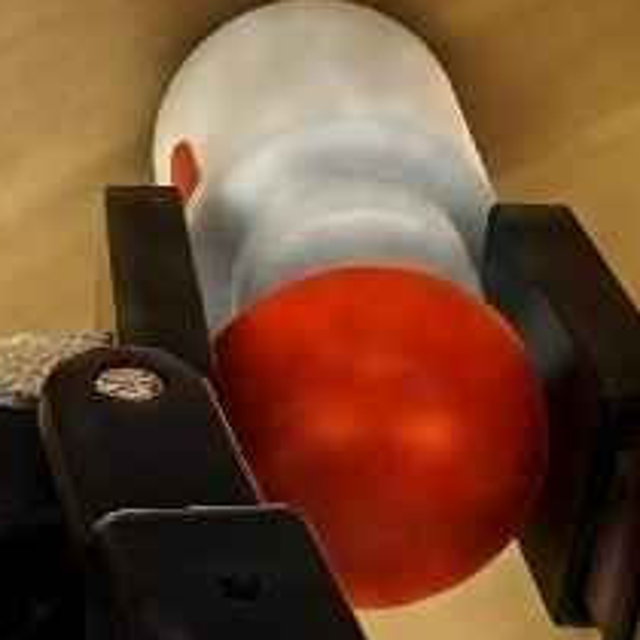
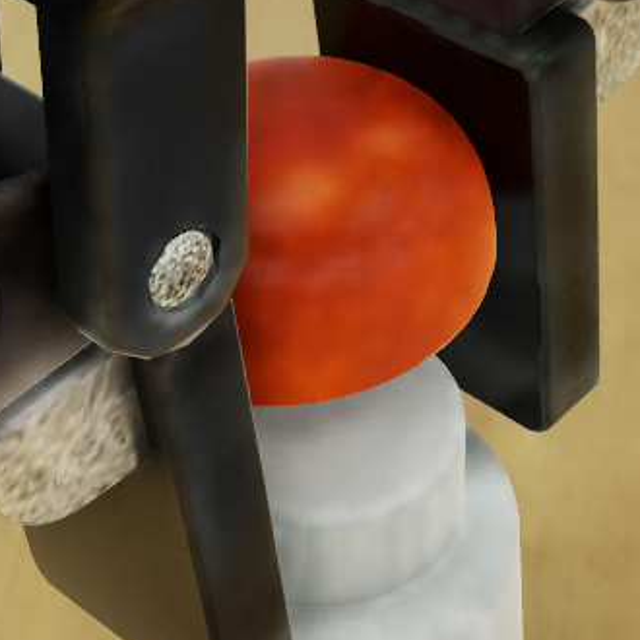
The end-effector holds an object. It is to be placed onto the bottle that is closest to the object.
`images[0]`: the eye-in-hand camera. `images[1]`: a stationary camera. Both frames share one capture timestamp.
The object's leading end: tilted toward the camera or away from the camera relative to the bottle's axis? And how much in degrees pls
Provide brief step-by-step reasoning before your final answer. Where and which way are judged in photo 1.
If it were straight, the object would be seen about 28° from end-on
It's seen about 32° from end-on
Its back end leans 32 - 28 = 4° away from the camera, so its leading end points toward the camera
So: toward, 4°
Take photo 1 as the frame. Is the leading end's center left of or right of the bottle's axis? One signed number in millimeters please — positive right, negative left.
-2.6
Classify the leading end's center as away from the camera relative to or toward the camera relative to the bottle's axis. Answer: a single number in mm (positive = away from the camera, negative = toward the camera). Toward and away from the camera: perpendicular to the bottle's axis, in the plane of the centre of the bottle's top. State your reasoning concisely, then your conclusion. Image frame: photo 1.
Photo 1: leading end at (357, 423), bottle at (361, 327)
Photo 2: leading end at (290, 262), bottle at (318, 410)
Let g be the gap along the axis, d the offset away from photo 1's camera, and s the offset to the right in photo 1
s ≈ -2.6 mm
In photo 1 it looks 7.6 mm out along the axis: 0.43 g + 0.9 d + 0.02 s = 7.6
In photo 2 it looks 10.7 mm out along the axis: 0.7 g + 0.3 d - 0.65 s = 10.7
Solving: g = 11.6 mm, d = 3.0 mm
So: 3.0
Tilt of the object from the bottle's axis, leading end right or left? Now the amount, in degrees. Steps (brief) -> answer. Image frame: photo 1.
Leading end at (357, 423)
10 mm back along its center line: (377, 486)
If it were straight, that would be at (373, 481)
The difference has a component of 3.0 px right
At about 12.9 px/mm, that's 3.0 / 12.9 = 0.2 mm
Its back end leans asin(0.2 / 10) = 1° that way, so its leading end points left
So: left, 1°
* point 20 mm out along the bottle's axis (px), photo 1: (394, 431)
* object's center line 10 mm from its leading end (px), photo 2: (275, 155)
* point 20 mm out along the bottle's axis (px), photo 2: (308, 206)
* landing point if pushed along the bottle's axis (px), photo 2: (297, 377)
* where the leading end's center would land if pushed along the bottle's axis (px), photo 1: (340, 362)
